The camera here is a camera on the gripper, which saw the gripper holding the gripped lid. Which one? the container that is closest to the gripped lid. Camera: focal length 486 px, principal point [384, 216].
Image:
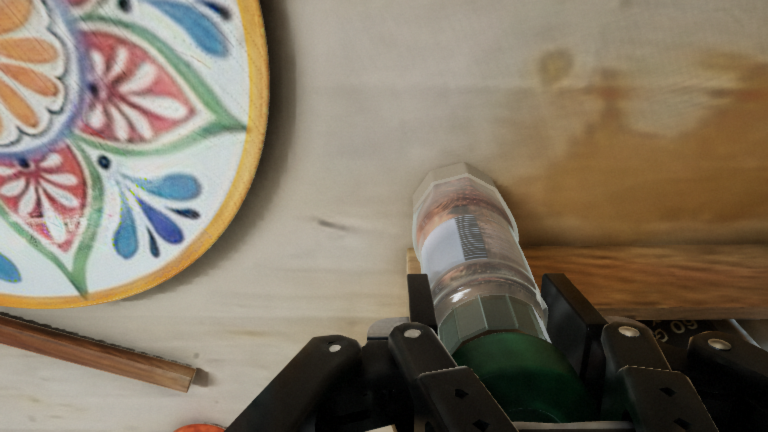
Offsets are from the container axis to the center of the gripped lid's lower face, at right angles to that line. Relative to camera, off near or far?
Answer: Near
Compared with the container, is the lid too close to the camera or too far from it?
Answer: Too close
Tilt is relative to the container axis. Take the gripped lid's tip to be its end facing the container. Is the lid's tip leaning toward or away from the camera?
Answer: It's leaning away from the camera.
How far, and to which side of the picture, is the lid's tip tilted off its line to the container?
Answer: 2° to the left
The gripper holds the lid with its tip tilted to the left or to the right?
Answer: The tip is tilted to the left.
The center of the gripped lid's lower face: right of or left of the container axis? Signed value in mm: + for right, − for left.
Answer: -0.2
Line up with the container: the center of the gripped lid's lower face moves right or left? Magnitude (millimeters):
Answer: right, 0.2 mm
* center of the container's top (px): [498, 368]
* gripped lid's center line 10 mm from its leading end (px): [512, 418]
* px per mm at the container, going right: 3.4
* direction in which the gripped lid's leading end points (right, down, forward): [0.02, -0.33, 0.94]
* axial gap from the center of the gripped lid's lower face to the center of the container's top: 10.5 mm
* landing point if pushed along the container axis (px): [497, 364]
